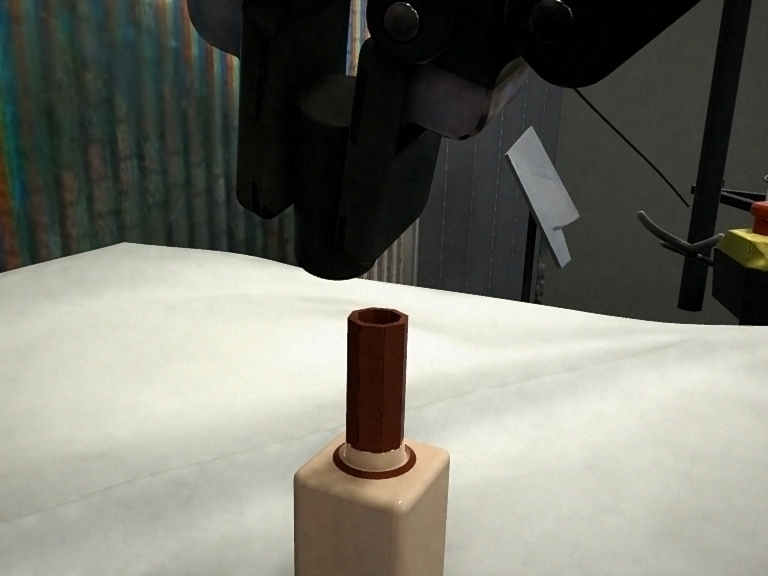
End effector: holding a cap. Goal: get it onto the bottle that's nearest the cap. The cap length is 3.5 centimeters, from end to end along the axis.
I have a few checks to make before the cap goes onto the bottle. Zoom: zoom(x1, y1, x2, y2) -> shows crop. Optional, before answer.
zoom(150, 30, 470, 350)
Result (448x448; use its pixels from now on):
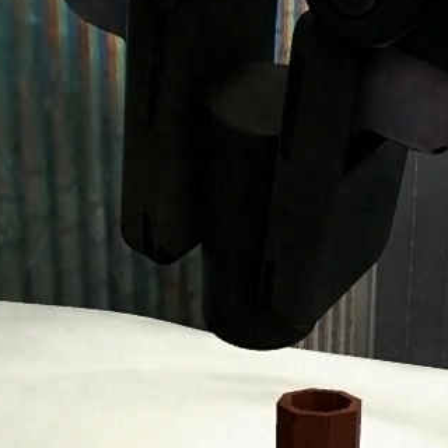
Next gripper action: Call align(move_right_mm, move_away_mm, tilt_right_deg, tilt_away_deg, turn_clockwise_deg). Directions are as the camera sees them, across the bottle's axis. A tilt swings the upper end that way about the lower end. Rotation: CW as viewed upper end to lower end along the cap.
align(8.9, -0.6, -3, 29, 0)
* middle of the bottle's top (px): [319, 401]
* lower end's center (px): [259, 310]
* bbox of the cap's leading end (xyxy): [200, 272, 317, 352]
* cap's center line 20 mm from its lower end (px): [267, 197]
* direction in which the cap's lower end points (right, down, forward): [-0.10, 0.70, 0.71]
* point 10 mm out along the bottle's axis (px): [321, 335]
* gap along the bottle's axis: 13.4 mm
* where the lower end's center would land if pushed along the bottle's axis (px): [259, 399]
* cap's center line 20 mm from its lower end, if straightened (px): [260, 169]
